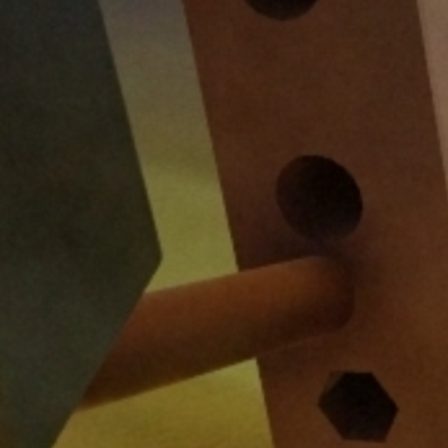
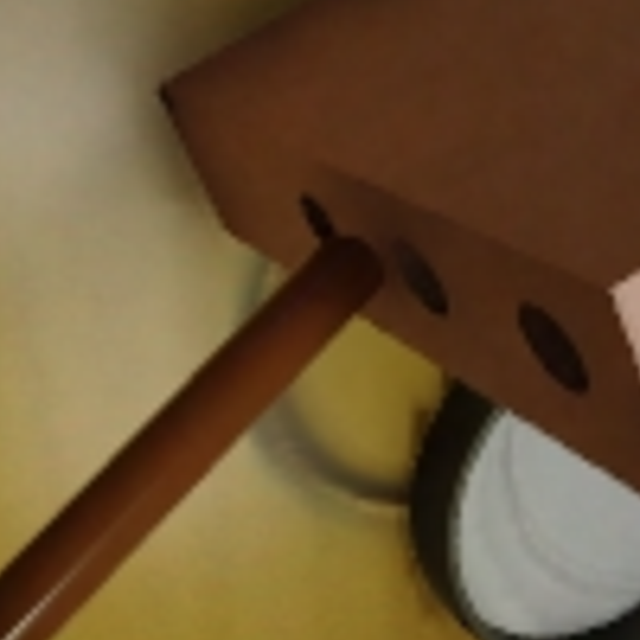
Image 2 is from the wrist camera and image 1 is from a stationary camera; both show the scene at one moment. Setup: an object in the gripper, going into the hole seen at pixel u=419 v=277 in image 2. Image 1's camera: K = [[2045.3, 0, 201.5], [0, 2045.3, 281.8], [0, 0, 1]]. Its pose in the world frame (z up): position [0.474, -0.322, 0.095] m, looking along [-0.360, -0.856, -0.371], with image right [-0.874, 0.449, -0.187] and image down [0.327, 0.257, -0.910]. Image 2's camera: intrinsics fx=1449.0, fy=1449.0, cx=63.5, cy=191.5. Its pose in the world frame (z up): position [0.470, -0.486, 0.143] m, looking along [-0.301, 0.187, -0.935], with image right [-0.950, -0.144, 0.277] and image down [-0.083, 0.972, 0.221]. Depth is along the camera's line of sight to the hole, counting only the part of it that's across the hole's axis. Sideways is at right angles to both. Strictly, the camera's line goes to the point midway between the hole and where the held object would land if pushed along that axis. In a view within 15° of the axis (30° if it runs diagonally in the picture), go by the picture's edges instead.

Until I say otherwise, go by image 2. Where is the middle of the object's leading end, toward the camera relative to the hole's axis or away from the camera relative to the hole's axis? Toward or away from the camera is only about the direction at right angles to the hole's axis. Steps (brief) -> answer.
Image 2: leading end at (359, 256), hole at (419, 277)
Image 1: leading end at (322, 295), hole at (318, 199)
Let g be the gap along the axis, d the offset away from image 2's camera, and s the offset downward in image 2
s ≈ -4.2 mm
In image 2 it looks 3.5 mm out along the axis: 0.95 g + 0.31 d + 0.01 s = 3.5
In image 1 it looks 5.9 mm across the axis (down is positive): 0.99 d + 0.16 s = 5.9
Solving: g = 1.6 mm, d = 6.6 mm
So: away

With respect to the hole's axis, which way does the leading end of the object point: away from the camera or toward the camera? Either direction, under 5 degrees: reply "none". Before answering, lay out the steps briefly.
If it were straight, the object would be seen about 73° from end-on
It's seen about 59° from end-on
Its tail end leans 73 - 59 = 14° toward the camera, so its leading end points away from the camera
So: away

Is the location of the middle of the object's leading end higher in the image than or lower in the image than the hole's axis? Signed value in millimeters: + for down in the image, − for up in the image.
-4.2

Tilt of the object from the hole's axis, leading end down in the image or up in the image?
up

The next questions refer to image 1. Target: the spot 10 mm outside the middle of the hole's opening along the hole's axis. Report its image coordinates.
(265, 248)

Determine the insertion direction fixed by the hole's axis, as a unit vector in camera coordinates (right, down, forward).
[0.46, -0.42, 0.79]

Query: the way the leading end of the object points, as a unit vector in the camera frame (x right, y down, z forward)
[0.42, -0.09, 0.90]

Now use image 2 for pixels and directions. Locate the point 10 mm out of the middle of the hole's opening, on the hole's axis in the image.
(320, 337)

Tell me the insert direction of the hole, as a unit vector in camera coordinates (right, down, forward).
[0.86, -0.49, 0.14]

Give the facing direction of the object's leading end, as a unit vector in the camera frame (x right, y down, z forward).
[0.68, -0.61, 0.41]

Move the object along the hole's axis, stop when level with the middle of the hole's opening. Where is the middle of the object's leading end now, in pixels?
(373, 248)

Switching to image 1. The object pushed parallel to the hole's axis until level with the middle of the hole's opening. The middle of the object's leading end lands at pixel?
(329, 287)
